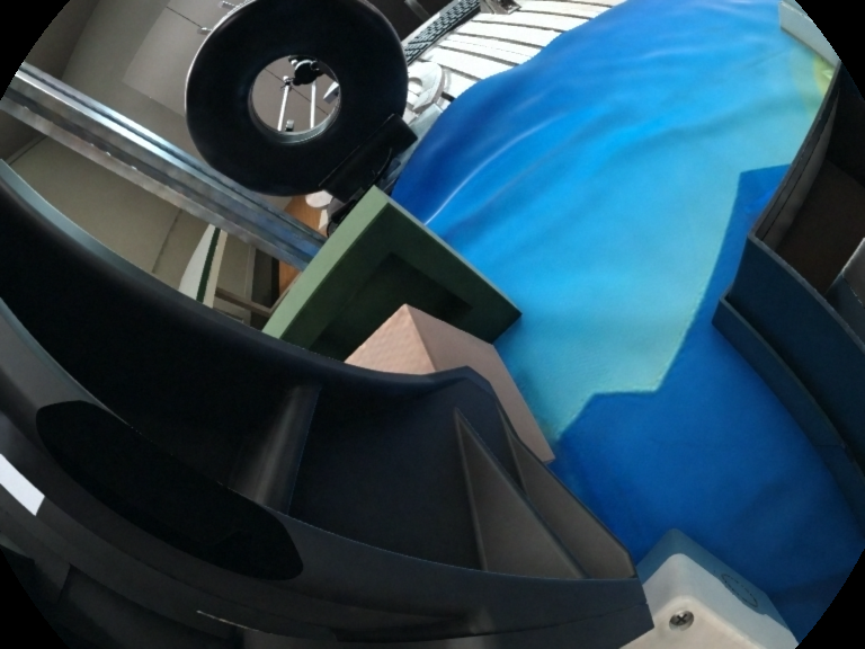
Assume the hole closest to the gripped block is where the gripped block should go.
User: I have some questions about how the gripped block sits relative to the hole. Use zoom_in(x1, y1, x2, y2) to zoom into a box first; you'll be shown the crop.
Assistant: zoom_in(220, 120, 520, 420)
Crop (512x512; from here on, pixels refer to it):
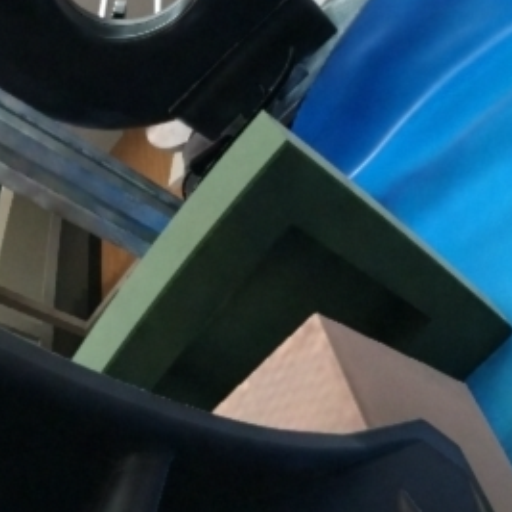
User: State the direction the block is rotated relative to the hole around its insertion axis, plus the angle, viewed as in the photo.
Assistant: counterclockwise, 1.7°
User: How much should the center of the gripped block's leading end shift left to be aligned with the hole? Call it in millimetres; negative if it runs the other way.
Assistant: -3
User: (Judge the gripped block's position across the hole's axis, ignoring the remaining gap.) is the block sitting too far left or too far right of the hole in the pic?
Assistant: too far left
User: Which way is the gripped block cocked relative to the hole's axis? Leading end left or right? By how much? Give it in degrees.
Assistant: 4.5 degrees right
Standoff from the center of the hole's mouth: 23 mm
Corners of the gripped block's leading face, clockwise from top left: (153, 467), (315, 310), (466, 383), (321, 494)
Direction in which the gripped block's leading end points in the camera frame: [-0.36, -0.74, 0.57]
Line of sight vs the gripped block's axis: 60.7 degrees
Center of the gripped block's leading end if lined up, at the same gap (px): (330, 418)
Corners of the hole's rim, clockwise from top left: (291, 222), (433, 319), (304, 445), (145, 395)
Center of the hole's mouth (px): (298, 355)
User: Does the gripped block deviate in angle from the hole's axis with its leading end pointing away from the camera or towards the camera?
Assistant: Towards
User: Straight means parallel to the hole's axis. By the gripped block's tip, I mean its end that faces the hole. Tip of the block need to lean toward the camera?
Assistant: No
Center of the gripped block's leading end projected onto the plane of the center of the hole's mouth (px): (287, 361)
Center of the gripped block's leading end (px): (318, 425)
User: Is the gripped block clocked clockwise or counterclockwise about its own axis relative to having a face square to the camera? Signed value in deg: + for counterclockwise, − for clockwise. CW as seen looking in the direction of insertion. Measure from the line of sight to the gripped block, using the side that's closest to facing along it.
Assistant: 34.0
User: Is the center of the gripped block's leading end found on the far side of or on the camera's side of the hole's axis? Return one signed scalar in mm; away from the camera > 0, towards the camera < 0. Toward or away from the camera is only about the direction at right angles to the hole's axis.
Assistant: 0
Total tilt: 6.6 degrees
